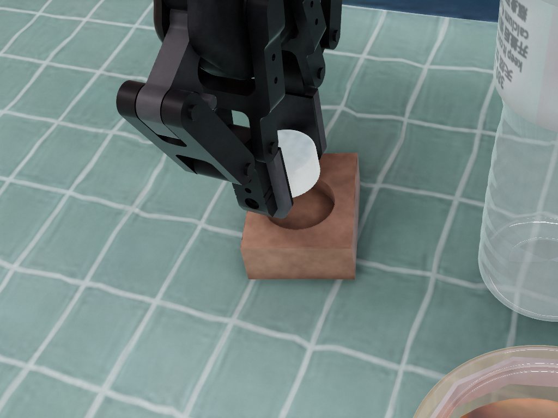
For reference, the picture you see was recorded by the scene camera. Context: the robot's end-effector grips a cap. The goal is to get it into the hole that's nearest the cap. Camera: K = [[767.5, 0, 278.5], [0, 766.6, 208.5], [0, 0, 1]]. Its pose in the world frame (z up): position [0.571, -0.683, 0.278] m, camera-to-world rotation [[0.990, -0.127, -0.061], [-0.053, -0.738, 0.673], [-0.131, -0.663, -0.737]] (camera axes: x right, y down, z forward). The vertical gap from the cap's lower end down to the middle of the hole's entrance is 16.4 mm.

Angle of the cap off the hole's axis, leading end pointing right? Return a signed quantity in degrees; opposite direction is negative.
2
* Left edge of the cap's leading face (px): [252, 180]
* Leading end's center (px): [285, 174]

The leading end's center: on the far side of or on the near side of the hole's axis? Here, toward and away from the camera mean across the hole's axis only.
Far side

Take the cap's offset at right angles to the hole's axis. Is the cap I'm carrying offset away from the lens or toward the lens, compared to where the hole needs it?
It's offset away from the lens.

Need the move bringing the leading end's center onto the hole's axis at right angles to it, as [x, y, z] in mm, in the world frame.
[3.8, -2.4, 0.0]
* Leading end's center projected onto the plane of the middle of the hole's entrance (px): [290, 199]
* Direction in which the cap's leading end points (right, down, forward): [0.16, 0.67, 0.72]

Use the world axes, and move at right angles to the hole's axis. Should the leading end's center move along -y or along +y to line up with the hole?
-y

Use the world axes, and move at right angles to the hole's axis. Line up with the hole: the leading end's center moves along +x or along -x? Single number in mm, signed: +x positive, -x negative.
4
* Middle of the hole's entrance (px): [299, 202]
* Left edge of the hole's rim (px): [263, 208]

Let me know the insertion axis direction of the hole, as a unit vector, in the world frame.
[0.00, 0.00, -1.00]
